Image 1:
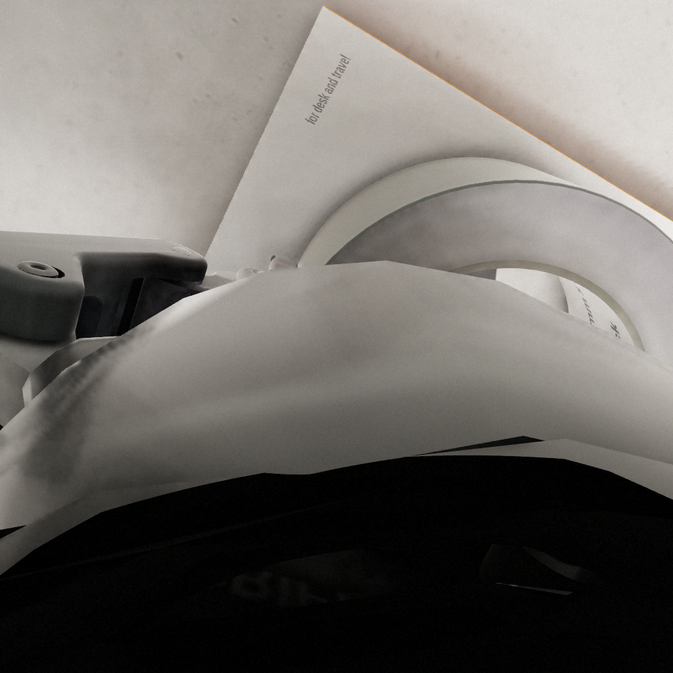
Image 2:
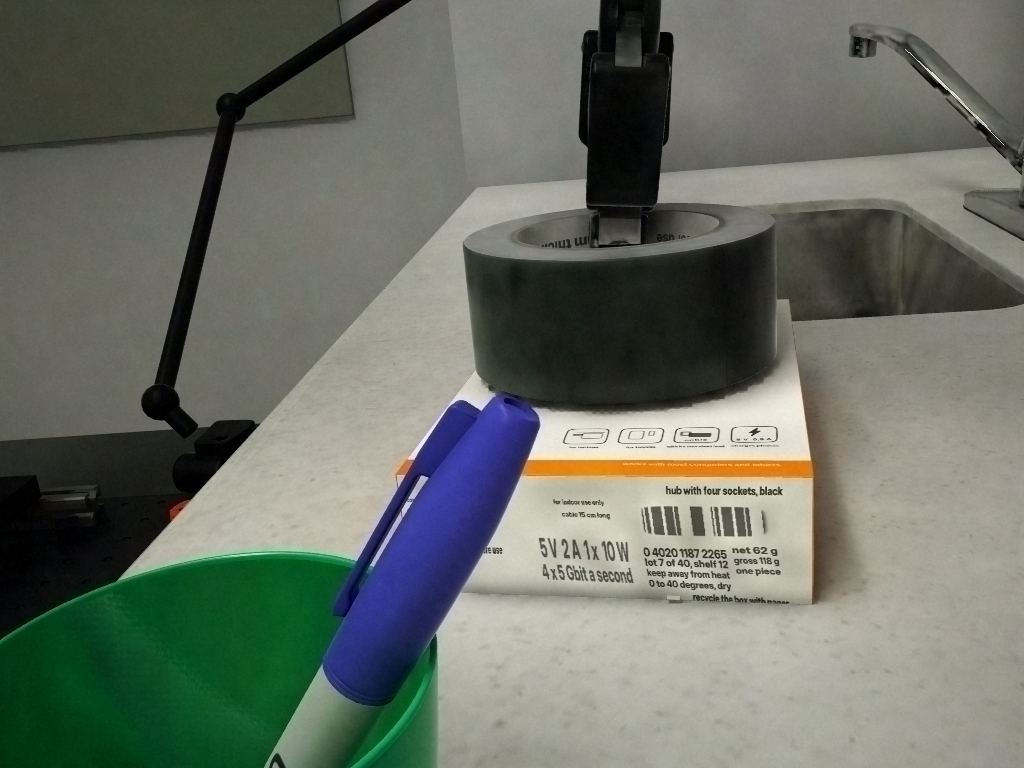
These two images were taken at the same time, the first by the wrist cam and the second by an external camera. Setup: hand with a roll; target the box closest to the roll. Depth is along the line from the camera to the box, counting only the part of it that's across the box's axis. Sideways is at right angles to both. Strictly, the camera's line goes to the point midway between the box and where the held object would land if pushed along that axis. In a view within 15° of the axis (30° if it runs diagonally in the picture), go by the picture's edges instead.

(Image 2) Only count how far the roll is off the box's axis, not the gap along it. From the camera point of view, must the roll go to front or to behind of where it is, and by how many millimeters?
To front, 10.8 mm

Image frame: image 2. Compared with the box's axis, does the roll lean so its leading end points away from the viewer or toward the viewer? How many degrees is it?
1 deg toward

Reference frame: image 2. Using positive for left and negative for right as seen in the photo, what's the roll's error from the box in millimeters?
+2.0 mm

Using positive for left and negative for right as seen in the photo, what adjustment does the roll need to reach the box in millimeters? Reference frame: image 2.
-2.0 mm
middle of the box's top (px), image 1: (484, 338)
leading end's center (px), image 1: (455, 336)
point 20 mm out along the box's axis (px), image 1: (500, 363)
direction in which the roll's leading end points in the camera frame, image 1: [-0.01, -0.38, 0.92]
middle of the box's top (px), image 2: (629, 369)
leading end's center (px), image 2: (623, 354)
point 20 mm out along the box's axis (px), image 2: (626, 319)
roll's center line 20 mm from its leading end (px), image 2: (620, 304)
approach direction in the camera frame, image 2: [0.09, 0.94, 0.32]
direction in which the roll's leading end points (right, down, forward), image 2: [0.09, 0.95, 0.31]
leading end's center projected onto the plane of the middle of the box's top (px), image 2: (623, 361)
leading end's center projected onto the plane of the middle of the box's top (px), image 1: (453, 333)
